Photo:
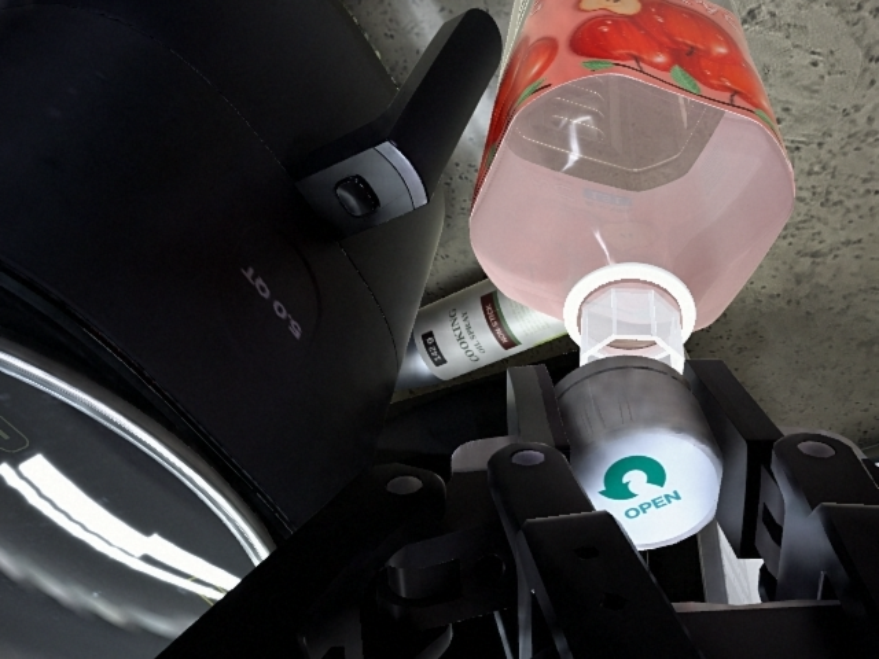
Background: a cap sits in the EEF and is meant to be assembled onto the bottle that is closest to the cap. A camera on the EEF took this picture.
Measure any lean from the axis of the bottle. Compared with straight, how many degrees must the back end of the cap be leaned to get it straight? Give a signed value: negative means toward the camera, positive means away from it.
+9°
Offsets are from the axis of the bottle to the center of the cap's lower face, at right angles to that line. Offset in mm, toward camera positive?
15.2 mm
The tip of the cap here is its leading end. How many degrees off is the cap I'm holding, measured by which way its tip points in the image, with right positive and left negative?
-9°
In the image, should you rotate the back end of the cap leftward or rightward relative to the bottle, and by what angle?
Leftward, 9°
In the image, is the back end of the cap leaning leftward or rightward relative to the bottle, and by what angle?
Rightward, 9°
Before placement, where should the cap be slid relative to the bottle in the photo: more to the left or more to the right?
It should be slid more to the right.
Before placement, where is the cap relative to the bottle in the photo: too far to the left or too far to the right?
It's too far to the left.
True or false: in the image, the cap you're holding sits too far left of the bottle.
True
